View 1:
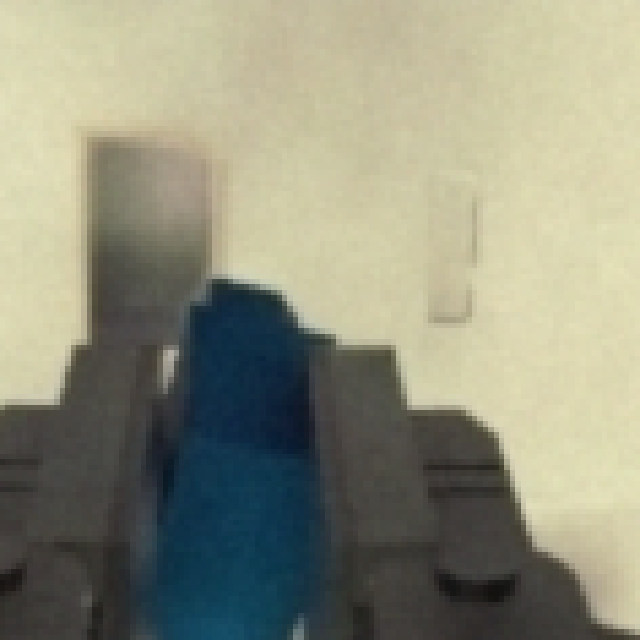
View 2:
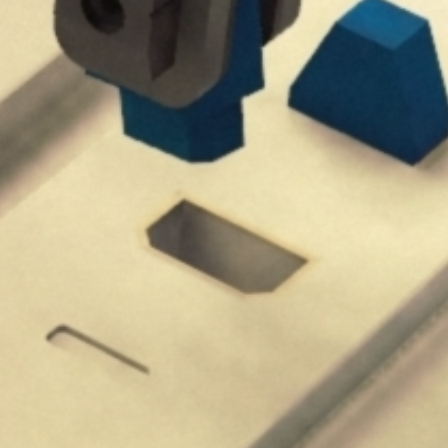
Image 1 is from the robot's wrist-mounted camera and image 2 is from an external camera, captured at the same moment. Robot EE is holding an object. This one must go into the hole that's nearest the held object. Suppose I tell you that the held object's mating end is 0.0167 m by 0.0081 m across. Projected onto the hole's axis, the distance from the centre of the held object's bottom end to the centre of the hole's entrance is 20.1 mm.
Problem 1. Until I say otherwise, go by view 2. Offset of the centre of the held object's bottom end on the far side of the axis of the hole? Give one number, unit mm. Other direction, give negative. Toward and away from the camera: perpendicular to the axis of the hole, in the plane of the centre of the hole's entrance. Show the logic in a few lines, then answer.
View 2: leading end at (178, 138), hole at (222, 249)
View 1: leading end at (232, 368), hole at (149, 243)
Let g be the gap along the axis, d the offset away from view 2's camera, and s the offset to the right in view 2
s ≈ -7.4 mm
In view 2 it looks 13.4 mm out along the axis: 0.77 g + 0.63 d = 13.4
In view 1 it looks 6.0 mm across the axis (right is positive): -0.91 d - 0.41 s = 6.0
Solving: g = 20.1 mm, d = -3.3 mm
So: -3.3

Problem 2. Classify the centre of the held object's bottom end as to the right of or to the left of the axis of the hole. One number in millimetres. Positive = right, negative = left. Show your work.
Leading end at (178, 138), hole at (222, 249)
Gap along the axis ≈ 20.1 mm
Pushed straight in, it lands at (165, 257)
Its miss has a component of 56.1 px left
Scale that way ≈ 7.58 px/mm
Offset = 56.1 / 7.58 = 7.4 mm
So: -7.4

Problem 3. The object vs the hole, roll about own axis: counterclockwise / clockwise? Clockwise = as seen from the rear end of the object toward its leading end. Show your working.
Across its leading end, its midline runs from (156, 149) to (201, 127)
Matched to the hole, that would run from (161, 151) to (195, 125)
So it's rolled about 13° clockwise
So: Clockwise

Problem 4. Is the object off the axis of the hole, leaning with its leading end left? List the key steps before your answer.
Leading end at (178, 138)
10 mm back along its center line: (173, 69)
If it were straight, that would be at (186, 77)
The difference has a component of 13.7 px left
At about 7.83 px/mm, that's 13.7 / 7.83 = 1.7 mm
Its rear end leans asin(1.7 / 10) = 10° that way, so its leading end points right
So: No

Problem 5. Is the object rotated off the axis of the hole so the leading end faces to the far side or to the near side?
Near side

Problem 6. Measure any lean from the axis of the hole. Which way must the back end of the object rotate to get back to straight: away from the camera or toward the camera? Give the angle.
Toward the camera, 10°
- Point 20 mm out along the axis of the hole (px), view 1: (155, 313)
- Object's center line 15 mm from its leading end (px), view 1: (232, 476)
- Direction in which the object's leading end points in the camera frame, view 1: [0.01, -0.45, 0.89]
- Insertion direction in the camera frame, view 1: [-0.06, -0.23, 0.97]
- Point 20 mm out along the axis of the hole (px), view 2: (237, 130)
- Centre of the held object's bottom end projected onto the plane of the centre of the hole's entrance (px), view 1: (219, 294)
